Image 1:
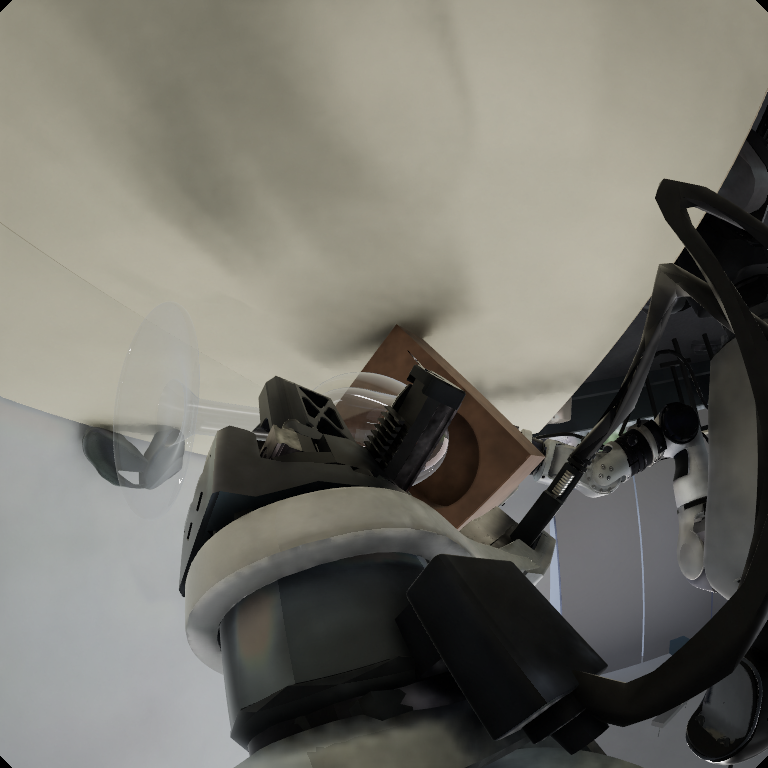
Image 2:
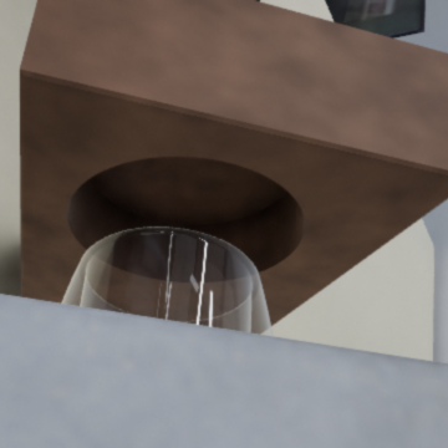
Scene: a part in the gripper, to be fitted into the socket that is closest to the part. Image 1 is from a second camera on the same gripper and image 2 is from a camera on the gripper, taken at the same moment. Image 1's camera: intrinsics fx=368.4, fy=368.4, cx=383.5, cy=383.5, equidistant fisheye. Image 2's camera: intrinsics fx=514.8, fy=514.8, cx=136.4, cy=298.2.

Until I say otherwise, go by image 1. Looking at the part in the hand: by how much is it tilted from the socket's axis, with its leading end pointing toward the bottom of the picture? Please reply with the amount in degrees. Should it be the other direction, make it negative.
-2
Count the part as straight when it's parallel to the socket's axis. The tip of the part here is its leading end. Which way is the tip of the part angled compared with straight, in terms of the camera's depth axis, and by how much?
Away from the camera, 6°
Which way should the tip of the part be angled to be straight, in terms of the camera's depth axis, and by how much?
Toward the camera, 6°
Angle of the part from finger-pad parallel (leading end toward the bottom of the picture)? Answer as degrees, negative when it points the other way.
1
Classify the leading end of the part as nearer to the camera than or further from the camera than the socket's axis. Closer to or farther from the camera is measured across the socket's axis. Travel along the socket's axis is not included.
Further
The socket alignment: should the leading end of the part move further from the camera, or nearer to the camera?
Nearer
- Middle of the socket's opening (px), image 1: (431, 457)
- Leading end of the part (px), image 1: (409, 439)
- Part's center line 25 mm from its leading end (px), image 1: (389, 437)
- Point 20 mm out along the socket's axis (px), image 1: (415, 455)
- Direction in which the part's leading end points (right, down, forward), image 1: [0.53, 0.17, 0.83]
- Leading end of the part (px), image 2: (168, 281)
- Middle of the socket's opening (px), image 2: (182, 232)
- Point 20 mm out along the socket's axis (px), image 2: (178, 293)
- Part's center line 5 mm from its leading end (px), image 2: (166, 294)
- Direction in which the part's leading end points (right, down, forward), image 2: [0.12, -0.86, 0.49]
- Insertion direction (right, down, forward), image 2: [0.10, -0.91, 0.39]
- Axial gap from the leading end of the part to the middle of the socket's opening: 8.2 mm
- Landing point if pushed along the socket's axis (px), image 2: (170, 258)
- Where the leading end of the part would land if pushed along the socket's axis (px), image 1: (415, 440)
